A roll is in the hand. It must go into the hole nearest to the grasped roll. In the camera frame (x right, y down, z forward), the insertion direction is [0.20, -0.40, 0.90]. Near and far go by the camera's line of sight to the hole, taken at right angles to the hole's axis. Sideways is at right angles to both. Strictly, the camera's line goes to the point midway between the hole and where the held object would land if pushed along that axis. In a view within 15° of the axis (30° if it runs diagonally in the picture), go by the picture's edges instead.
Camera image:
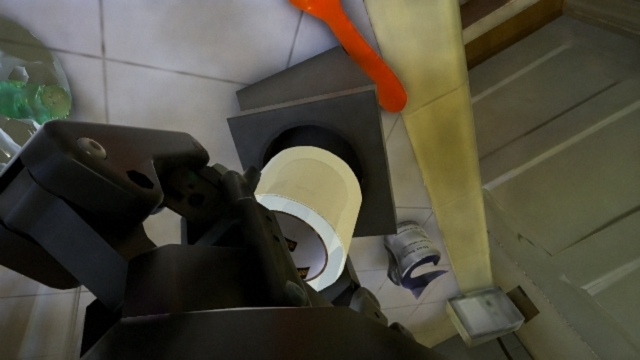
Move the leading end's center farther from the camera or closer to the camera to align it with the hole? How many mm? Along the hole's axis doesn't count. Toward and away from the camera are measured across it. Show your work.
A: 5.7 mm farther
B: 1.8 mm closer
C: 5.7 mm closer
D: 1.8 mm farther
Leading end at (311, 191), hole at (311, 175)
Gap along the axis ≈ 7.4 mm
Pushed straight in, it lands at (313, 186)
Its miss has a component of 8.6 px farther from the camera
Scale that way ≈ 1.52 px/mm
Offset = 8.6 / 1.52 = 5.7 mm
Answer: C

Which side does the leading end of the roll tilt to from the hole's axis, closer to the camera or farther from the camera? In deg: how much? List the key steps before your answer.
Leading end at (311, 191)
30 mm back along its center line: (294, 224)
If it were straight, that would be at (297, 218)
The difference has a component of 7.1 px farther from the camera
At about 1.69 px/mm, that's 7.1 / 1.69 = 4.2 mm
Its rear end leans asin(4.2 / 30) = 8° that way, so its leading end points closer to the camera
Answer: 8 degrees closer
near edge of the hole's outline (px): (334, 131)
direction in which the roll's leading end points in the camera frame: [0.25, -0.51, 0.82]
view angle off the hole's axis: 26 degrees
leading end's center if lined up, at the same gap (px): (308, 180)
